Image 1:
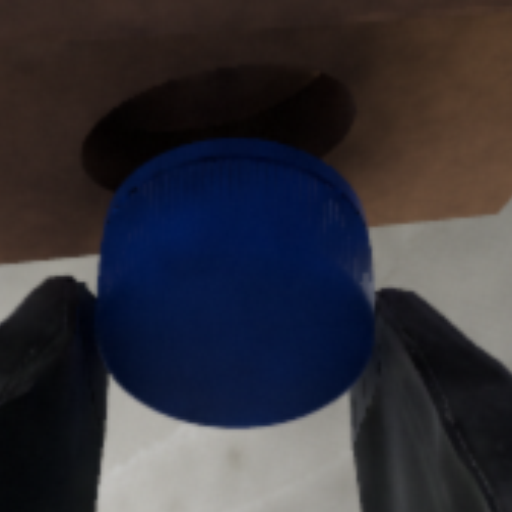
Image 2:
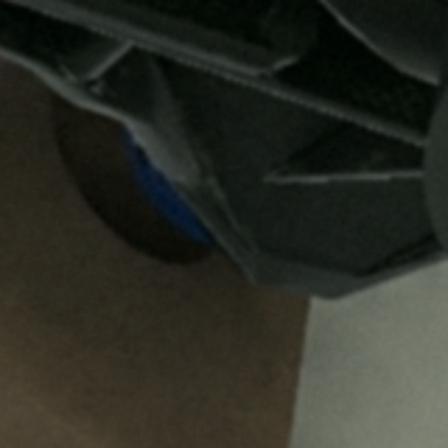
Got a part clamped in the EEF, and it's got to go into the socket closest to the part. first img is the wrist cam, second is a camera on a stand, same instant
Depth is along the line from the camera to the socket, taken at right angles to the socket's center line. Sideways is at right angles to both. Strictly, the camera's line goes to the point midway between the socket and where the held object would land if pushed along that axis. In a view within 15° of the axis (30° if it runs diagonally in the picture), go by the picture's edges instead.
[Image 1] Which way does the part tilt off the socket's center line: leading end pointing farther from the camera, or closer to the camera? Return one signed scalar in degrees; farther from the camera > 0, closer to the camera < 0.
24

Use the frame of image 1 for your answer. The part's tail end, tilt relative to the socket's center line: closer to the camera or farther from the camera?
Closer

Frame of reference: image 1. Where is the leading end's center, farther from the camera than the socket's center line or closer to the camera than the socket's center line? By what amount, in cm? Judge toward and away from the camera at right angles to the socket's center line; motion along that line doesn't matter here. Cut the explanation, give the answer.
Farther, 0.71 cm

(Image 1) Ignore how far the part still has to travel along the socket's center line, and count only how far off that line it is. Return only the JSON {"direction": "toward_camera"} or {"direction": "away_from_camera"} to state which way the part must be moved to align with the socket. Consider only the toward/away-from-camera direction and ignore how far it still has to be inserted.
{"direction": "toward_camera"}

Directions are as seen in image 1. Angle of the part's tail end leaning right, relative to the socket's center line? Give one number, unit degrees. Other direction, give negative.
-8

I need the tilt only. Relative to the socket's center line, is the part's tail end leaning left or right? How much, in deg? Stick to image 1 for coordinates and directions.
Left, 8°
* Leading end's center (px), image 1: (235, 239)
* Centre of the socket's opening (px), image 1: (219, 139)
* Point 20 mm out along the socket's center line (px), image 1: (255, 312)
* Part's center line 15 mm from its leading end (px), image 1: (235, 343)
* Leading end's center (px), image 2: (238, 142)
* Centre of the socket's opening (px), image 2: (146, 151)
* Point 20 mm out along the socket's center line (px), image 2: (258, 77)
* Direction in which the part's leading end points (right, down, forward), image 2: [-0.35, 0.37, 0.86]
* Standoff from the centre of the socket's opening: 0.89 cm
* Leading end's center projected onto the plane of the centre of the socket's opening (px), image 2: (189, 173)
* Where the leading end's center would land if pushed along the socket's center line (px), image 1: (220, 167)

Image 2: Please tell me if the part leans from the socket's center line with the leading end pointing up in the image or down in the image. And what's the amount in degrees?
Down, 10°

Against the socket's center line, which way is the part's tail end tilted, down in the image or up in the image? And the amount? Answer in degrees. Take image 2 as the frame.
Up, 10°

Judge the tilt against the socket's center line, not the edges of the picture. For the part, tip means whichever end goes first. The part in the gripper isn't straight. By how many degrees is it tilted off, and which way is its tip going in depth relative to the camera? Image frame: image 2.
23°, tip away from the camera

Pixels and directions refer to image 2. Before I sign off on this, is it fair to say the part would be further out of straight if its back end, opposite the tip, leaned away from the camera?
No
